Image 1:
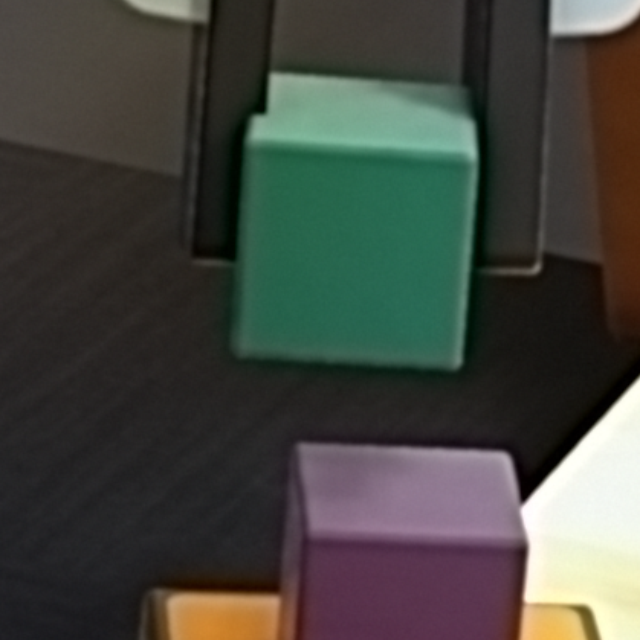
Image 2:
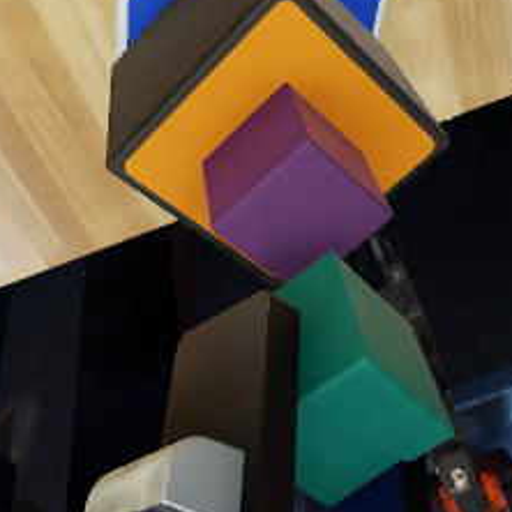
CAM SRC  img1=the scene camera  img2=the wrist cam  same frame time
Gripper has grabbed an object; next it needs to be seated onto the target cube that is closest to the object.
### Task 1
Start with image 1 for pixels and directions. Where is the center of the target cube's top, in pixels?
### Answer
(409, 490)
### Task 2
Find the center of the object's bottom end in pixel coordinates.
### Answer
(346, 325)
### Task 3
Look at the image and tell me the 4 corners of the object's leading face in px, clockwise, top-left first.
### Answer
(237, 279), (456, 294), (460, 373), (230, 358)
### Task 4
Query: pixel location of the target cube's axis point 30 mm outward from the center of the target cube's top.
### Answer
(432, 241)
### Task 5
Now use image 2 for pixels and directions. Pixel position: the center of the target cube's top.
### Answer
(303, 223)
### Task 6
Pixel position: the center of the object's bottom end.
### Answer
(316, 327)
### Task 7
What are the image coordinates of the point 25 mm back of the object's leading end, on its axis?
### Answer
(346, 441)
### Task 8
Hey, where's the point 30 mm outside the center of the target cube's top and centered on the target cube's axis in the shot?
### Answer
(338, 332)
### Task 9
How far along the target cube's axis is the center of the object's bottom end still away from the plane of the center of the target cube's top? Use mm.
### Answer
16.3 mm
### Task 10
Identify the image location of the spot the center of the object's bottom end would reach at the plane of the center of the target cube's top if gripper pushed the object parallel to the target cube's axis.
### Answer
(300, 270)
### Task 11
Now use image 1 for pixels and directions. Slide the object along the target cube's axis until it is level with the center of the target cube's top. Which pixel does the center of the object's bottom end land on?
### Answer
(335, 458)
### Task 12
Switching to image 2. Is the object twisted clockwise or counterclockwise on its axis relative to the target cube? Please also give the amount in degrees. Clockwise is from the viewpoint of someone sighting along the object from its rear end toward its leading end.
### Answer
Clockwise, 4 degrees
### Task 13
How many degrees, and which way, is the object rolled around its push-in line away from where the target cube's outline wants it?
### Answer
4° clockwise.
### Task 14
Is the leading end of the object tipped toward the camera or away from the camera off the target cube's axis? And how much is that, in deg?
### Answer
Toward, 1 degree
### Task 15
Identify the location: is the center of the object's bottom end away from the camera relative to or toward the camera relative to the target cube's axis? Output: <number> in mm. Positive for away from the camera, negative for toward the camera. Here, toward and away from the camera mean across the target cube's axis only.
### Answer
+10.8
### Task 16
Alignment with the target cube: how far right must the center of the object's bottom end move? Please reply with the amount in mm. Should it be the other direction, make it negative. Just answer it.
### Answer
+3.2
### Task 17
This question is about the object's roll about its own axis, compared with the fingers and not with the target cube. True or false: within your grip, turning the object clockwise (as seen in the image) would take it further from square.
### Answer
True
